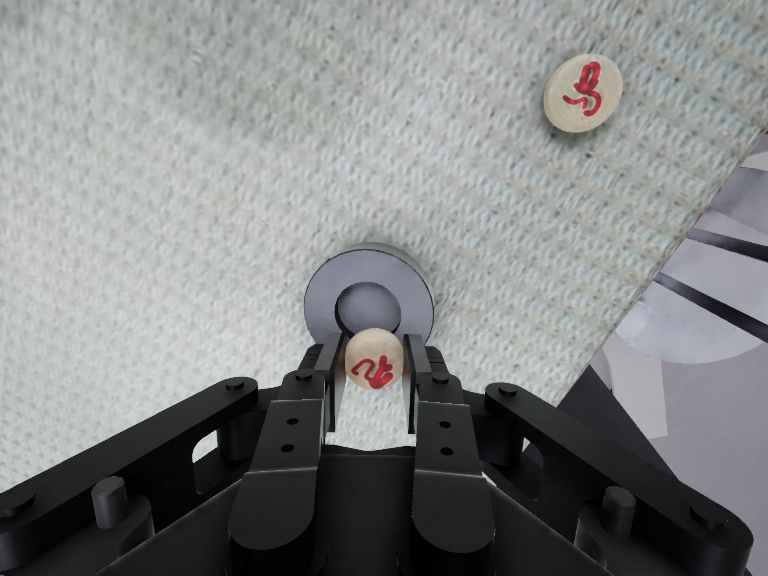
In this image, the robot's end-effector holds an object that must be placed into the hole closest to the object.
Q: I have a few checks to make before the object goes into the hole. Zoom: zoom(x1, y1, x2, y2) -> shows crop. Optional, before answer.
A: zoom(280, 230, 500, 450)
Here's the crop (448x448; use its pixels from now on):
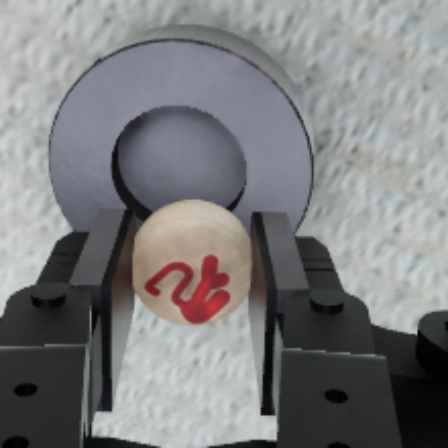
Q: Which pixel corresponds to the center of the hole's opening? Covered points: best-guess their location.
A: (178, 171)
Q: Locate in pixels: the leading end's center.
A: (193, 249)
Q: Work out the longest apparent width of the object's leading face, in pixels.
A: 116 px
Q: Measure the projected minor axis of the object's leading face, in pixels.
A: 102 px
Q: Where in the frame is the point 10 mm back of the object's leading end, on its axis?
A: (191, 274)
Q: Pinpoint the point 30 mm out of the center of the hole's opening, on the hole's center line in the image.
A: (151, 235)
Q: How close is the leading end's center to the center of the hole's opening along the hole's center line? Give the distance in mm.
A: 7.4 mm
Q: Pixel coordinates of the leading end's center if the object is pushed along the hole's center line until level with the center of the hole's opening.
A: (197, 233)
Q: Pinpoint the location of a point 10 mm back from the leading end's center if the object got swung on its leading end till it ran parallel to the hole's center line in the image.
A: (186, 273)
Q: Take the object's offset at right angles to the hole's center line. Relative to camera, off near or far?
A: Far
